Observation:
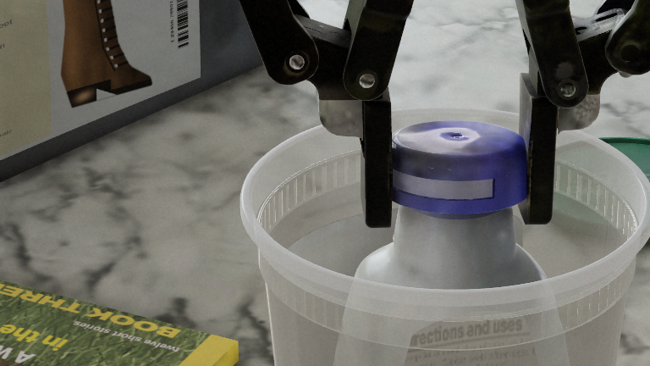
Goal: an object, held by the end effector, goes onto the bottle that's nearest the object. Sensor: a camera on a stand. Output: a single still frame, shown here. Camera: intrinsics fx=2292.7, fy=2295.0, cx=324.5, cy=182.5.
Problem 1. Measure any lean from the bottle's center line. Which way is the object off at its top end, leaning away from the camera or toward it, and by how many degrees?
Away from the camera, 9°
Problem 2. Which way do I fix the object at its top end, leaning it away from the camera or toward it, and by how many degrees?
Toward the camera, 9°
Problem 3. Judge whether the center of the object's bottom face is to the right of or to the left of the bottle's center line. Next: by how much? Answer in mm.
left, 0.1 mm
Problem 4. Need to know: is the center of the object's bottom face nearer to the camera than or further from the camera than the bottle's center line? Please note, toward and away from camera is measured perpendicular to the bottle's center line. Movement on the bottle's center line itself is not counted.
nearer
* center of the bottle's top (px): (455, 194)
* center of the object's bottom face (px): (455, 191)
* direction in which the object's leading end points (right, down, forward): [0.00, 0.95, 0.31]
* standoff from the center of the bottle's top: 3.6 mm
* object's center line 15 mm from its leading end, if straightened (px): (456, 141)
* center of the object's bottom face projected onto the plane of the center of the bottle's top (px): (455, 202)
